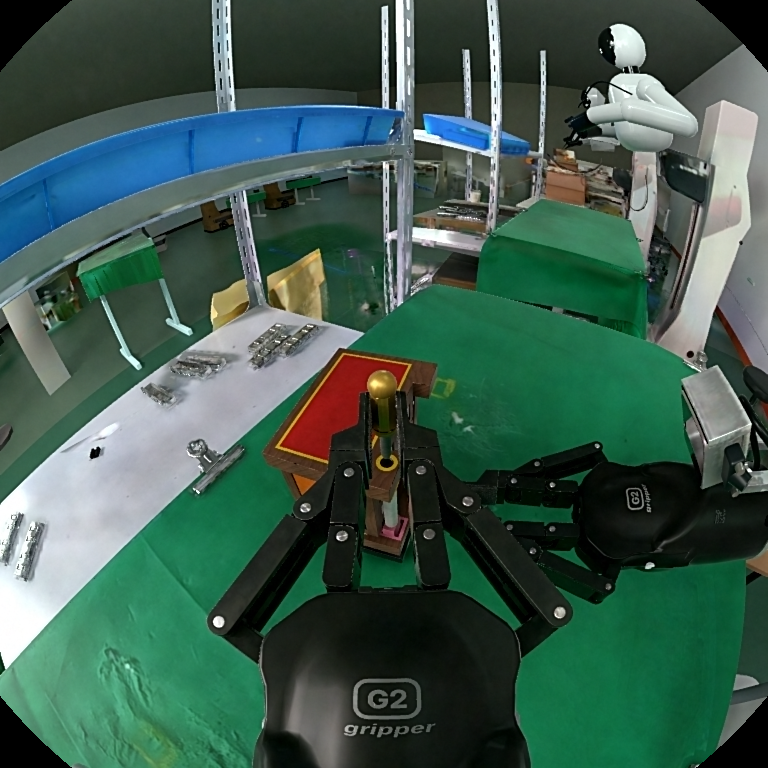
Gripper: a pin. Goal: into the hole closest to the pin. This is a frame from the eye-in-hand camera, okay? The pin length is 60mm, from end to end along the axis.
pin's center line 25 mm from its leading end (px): (384, 426)
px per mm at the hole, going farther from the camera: 1.3
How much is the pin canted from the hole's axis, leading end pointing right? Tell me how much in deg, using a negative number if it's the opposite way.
0
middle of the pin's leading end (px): (386, 456)
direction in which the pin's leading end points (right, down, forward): [0.04, 0.78, 0.63]
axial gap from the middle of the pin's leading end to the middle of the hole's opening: 9.8 mm
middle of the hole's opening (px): (386, 462)
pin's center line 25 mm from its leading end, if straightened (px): (384, 427)
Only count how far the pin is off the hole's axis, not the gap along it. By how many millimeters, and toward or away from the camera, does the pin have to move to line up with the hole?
3.2 mm away from the camera.
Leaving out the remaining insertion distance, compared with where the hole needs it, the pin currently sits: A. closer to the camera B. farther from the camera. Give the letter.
A
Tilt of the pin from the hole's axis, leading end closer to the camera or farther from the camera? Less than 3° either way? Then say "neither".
neither
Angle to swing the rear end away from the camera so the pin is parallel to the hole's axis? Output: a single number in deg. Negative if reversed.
-1
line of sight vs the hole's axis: 37°
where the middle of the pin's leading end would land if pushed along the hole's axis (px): (387, 466)
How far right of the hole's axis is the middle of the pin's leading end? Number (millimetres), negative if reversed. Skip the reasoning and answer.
0.0
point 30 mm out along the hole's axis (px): (384, 428)
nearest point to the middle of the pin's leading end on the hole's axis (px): (386, 452)
